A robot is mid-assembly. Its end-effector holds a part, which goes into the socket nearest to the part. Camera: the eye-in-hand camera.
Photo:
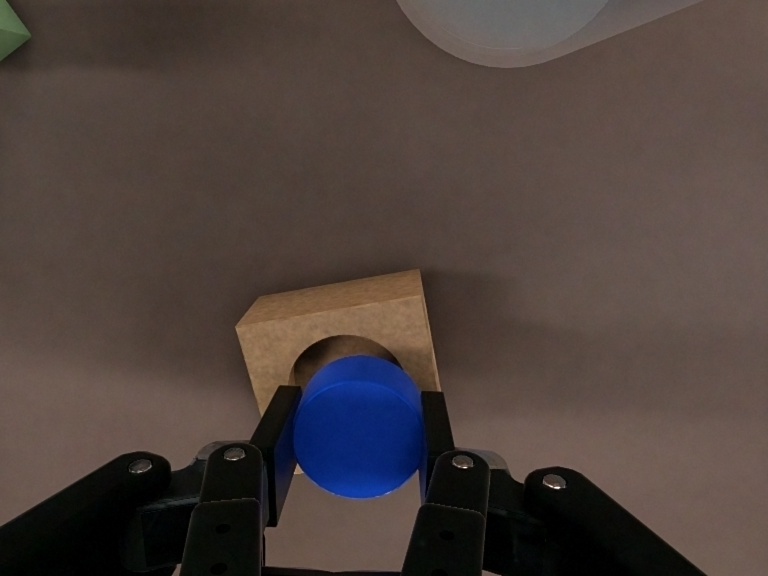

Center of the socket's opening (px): (347, 390)
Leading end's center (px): (362, 412)
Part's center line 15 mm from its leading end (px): (358, 438)
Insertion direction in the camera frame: [0.03, -0.30, 0.95]
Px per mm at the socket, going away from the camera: 2.8
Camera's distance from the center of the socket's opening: 17.8 cm
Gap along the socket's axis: 0.86 cm
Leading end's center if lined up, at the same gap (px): (345, 403)
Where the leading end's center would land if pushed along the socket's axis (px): (363, 398)
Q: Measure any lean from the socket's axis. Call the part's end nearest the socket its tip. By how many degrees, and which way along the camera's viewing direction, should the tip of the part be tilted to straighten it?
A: 2.2° toward the camera
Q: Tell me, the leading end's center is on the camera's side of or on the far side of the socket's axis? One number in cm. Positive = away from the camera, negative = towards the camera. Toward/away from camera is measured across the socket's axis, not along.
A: 0.21
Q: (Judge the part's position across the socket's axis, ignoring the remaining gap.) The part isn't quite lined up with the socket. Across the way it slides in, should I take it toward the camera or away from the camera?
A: toward
